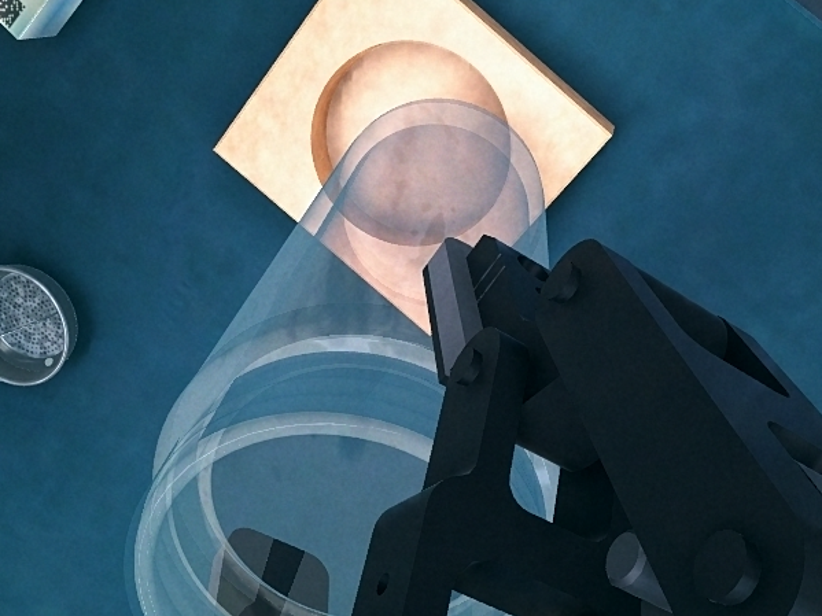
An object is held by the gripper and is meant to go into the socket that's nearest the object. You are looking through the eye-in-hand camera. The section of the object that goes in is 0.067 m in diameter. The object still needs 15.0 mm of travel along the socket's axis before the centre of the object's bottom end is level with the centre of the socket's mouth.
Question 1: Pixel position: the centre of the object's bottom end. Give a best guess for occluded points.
[440, 200]
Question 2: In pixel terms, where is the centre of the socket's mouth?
[408, 146]
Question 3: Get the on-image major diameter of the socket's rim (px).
209 px
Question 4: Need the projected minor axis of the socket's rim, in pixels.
197 px
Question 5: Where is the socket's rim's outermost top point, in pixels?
[407, 40]
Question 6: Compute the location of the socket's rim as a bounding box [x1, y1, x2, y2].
[311, 40, 510, 246]
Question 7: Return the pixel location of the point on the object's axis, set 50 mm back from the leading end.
[425, 253]
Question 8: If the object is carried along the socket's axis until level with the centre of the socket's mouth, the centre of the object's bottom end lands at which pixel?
[449, 190]
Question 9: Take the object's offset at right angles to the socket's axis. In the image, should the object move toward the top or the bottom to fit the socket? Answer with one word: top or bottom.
top
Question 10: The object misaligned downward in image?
Yes
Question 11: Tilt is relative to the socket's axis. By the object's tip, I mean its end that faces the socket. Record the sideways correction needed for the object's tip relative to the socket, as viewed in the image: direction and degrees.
Right, 7.8°
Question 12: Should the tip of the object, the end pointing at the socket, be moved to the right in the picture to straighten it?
Yes
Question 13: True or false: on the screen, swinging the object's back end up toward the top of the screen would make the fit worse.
False
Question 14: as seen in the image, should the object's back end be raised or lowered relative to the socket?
it should be raised.
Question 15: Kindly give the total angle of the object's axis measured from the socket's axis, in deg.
9.0°
